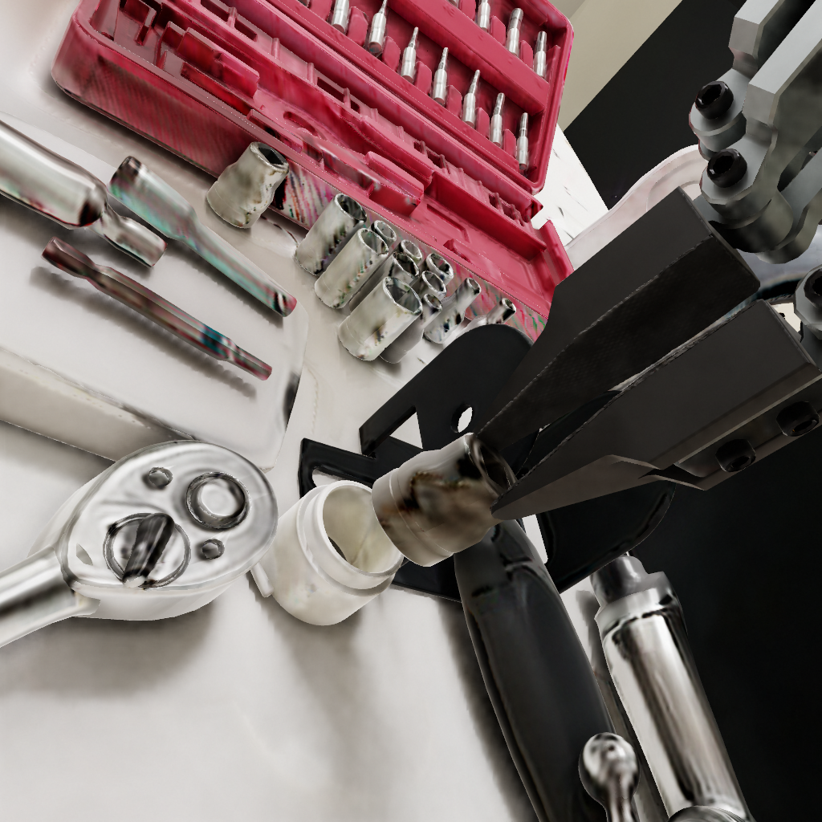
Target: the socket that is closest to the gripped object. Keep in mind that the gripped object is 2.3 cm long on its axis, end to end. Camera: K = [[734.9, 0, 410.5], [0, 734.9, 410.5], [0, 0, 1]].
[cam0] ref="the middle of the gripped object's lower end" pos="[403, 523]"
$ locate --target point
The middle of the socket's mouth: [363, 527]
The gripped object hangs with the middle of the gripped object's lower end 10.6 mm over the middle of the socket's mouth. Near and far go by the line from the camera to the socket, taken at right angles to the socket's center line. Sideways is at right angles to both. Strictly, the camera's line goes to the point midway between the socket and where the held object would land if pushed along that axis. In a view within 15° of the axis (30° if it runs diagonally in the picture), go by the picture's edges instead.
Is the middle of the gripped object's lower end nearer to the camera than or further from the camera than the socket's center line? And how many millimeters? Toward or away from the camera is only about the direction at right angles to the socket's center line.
Nearer, 2 mm
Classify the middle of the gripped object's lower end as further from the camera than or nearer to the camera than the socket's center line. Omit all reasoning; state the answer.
Nearer
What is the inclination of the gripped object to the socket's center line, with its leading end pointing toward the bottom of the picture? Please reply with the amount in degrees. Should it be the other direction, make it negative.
-8
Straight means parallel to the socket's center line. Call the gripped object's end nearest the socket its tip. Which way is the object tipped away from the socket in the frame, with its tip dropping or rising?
rising
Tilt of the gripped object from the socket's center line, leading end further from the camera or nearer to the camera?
Nearer
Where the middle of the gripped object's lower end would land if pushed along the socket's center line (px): [373, 548]
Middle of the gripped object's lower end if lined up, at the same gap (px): [393, 502]
